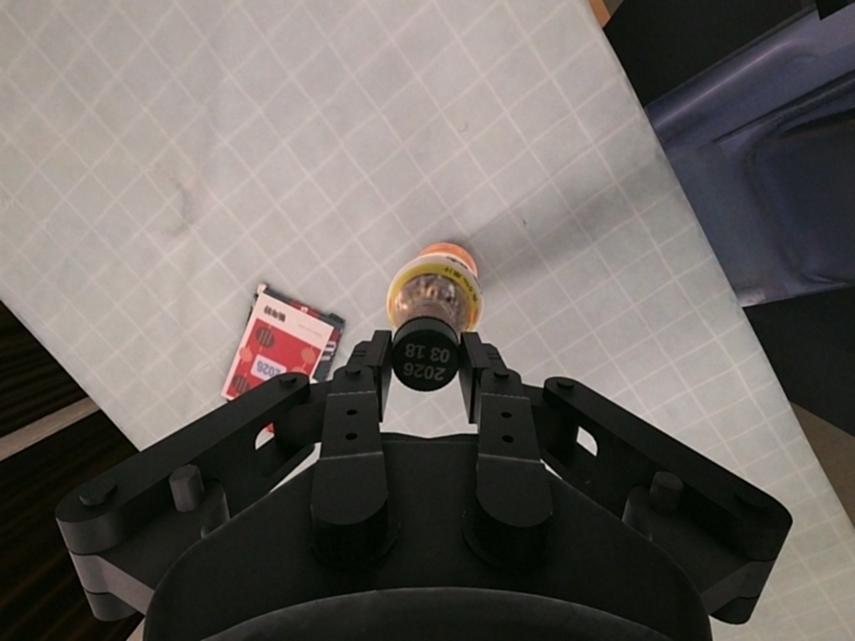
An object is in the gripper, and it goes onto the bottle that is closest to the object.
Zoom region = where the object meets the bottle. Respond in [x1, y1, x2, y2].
[340, 270, 490, 420]
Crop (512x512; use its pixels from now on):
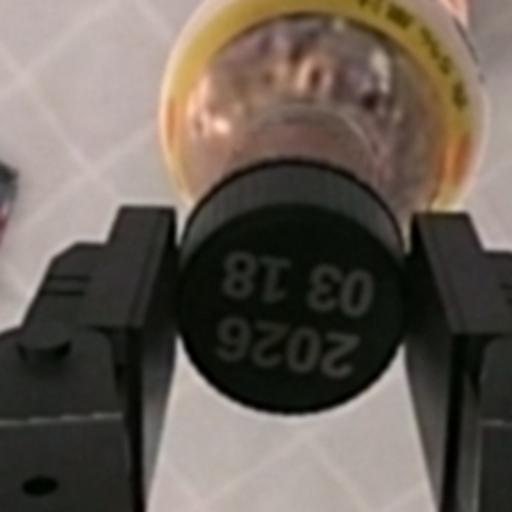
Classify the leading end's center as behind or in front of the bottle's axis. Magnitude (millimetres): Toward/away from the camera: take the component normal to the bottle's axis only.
3 mm in front
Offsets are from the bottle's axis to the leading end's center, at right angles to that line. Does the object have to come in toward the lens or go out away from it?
out
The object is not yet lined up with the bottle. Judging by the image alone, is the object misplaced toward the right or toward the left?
Toward the right
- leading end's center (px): [292, 262]
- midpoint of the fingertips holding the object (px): [292, 300]
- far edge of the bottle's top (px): [272, 274]
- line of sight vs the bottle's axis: 18°
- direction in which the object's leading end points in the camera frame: [-0.01, -0.33, 0.94]
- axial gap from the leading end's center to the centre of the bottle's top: 34 mm
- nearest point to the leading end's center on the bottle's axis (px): [270, 276]
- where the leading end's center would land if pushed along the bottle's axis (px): [312, 191]
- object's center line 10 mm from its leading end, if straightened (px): [284, 288]
